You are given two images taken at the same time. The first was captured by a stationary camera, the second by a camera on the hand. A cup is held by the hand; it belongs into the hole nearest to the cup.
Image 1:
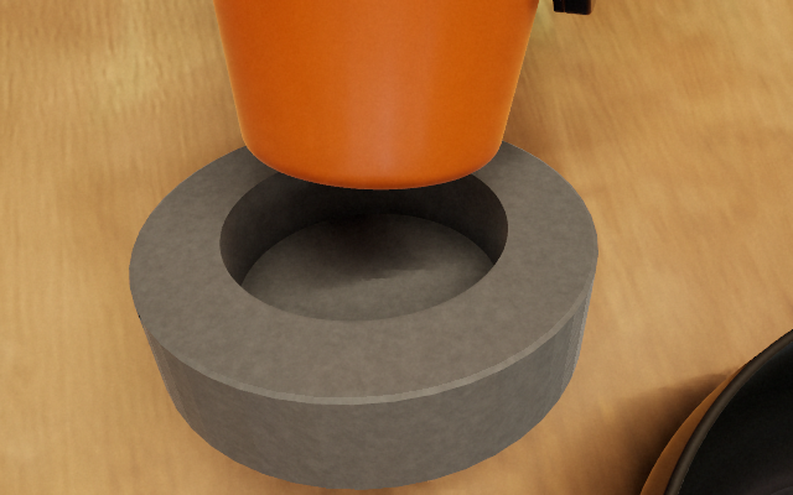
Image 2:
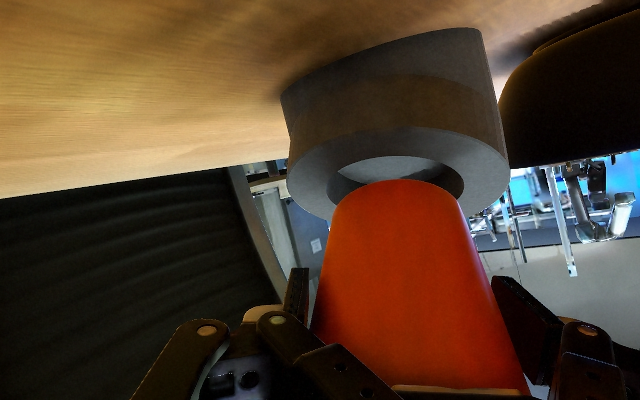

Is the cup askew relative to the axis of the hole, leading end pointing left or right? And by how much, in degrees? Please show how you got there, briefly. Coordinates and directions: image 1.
Leading end at (372, 146)
20 mm back along its center line: (374, 56)
If it were straight, that would be at (366, 61)
The difference has a component of 8.7 px right
At about 4.79 px/mm, that's 8.7 / 4.79 = 1.8 mm
Its rear end leans asin(1.8 / 20) = 5° that way, so its leading end points left
Answer: left, 5°

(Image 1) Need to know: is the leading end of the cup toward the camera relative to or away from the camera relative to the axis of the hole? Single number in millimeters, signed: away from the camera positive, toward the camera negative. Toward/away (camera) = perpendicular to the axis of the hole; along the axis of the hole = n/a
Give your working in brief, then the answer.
Image 1: leading end at (372, 146), hole at (364, 221)
Image 2: leading end at (395, 214), hole at (392, 192)
Let g be the gap along the axis, d the offset away from image 1's camera, and s the offset to the right in image 1
s ≈ 3.1 mm
In image 1 it looks 16.7 mm out along the axis: 0.82 g + 0.58 d - 0.01 s = 16.7
In image 2 it looks 10.2 mm out along the axis: 0.89 g - 0.43 d - 0.14 s = 10.2
Solving: g = 15.4 mm, d = 7.1 mm
Answer: 7.1

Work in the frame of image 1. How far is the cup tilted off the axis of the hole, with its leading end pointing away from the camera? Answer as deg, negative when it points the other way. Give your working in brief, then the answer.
Leading end at (372, 146)
20 mm back along its center line: (374, 56)
If it were straight, that would be at (366, 61)
The difference has a component of 6.0 px away from the camera
At about 1.84 px/mm, that's 6.0 / 1.84 = 3.3 mm
Its rear end leans asin(3.3 / 20) = 9° that way, so its leading end points toward the camera
Answer: -9
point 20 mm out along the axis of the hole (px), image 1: (357, 144)
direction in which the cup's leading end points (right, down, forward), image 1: [-0.04, 0.88, 0.47]
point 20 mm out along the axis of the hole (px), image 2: (393, 230)
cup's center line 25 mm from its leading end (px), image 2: (398, 264)
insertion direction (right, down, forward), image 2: [0.06, -0.90, 0.43]
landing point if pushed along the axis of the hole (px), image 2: (394, 184)
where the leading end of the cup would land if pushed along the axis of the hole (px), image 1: (375, 203)

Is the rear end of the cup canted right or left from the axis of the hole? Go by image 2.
right

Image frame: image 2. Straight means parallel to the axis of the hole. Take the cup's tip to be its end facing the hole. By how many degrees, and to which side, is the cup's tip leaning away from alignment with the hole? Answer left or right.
2 degrees, left

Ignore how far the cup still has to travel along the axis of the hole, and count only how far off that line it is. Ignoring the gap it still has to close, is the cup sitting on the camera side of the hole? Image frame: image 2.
Yes
